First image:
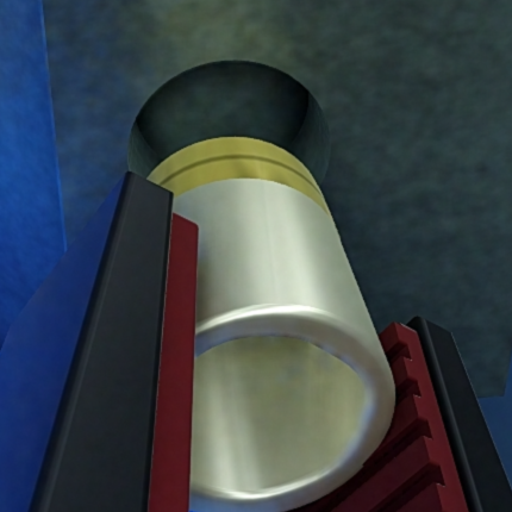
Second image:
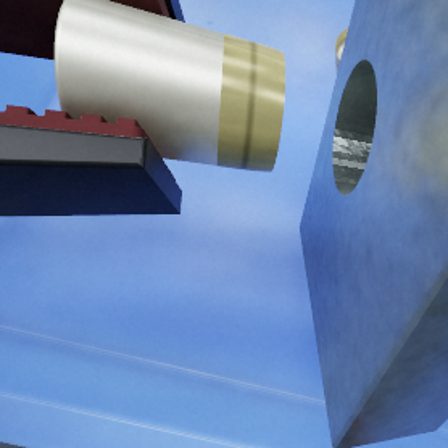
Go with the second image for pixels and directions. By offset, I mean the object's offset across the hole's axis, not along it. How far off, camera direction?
2 mm too far from the camera.
